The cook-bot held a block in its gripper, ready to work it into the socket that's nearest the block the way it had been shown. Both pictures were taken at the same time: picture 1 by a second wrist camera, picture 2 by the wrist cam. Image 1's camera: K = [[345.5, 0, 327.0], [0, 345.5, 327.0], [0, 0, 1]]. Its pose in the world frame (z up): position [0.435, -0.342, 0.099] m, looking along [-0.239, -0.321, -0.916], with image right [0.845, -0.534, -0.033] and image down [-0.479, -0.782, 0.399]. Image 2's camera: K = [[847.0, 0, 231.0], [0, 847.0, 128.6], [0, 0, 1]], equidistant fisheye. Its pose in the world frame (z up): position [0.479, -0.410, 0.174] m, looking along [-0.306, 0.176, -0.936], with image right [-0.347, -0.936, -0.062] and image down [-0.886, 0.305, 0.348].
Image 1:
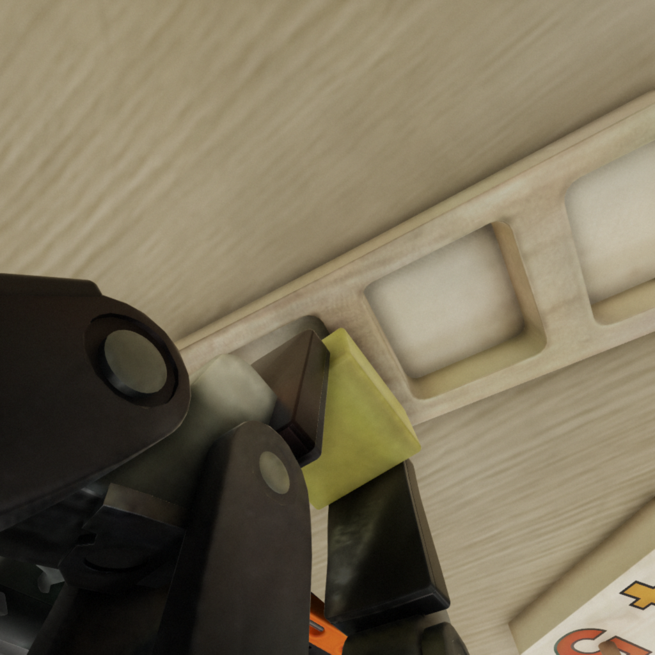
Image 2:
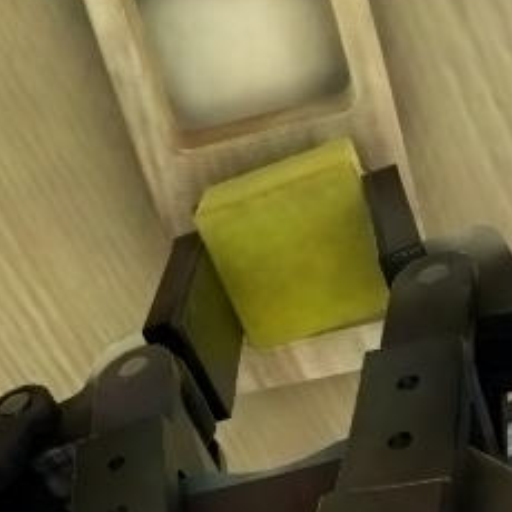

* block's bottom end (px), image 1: [328, 399]
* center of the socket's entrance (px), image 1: [291, 394]
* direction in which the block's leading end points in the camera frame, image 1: [-0.04, -0.34, 0.94]
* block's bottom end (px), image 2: [303, 228]
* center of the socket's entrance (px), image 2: [303, 262]
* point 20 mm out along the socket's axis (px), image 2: [305, 312]
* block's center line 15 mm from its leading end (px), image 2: [301, 258]
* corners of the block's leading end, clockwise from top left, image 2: [204, 187], [349, 134], [400, 267], [261, 314]
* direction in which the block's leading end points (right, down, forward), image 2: [0.11, -0.26, 0.96]
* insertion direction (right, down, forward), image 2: [0.06, -0.35, 0.94]
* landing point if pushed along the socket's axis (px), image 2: [303, 215]
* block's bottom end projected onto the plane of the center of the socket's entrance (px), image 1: [329, 387]
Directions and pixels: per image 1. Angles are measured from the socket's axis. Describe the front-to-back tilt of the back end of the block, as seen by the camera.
Leaning toward the camera
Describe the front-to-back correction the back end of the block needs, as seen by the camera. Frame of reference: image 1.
Leaning away from the camera
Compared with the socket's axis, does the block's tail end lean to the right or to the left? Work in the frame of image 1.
right
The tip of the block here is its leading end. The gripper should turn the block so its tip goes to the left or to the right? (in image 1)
So the tip goes to the right.
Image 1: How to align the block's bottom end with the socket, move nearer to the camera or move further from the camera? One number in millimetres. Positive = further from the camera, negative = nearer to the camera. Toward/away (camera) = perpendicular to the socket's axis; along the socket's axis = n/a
4.4
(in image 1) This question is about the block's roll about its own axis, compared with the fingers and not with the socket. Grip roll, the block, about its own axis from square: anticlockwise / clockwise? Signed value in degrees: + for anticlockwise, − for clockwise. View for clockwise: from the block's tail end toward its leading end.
1
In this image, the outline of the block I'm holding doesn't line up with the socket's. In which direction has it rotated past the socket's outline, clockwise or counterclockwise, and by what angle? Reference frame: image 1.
Counterclockwise, 7°.
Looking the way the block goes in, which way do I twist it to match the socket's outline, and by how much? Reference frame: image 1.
Clockwise, 7°
